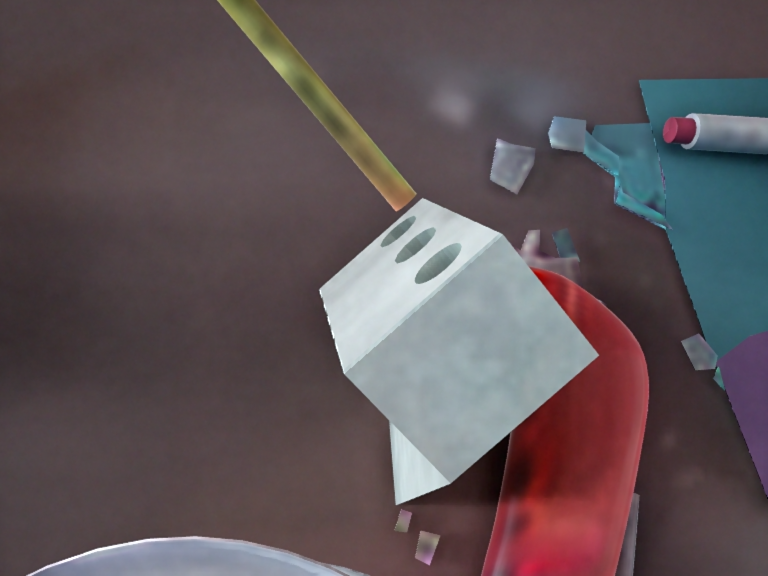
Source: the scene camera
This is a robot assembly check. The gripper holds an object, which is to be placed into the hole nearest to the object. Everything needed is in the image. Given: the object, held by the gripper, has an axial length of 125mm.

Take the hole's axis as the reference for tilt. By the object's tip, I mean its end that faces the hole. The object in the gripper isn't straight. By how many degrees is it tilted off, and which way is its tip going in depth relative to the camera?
4°, tip toward the camera

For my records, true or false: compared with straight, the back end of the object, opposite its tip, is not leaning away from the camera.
False

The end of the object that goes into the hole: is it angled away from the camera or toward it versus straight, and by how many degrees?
Toward the camera, 4°

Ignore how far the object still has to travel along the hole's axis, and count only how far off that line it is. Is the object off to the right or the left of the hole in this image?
The right

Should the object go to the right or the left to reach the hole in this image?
The left
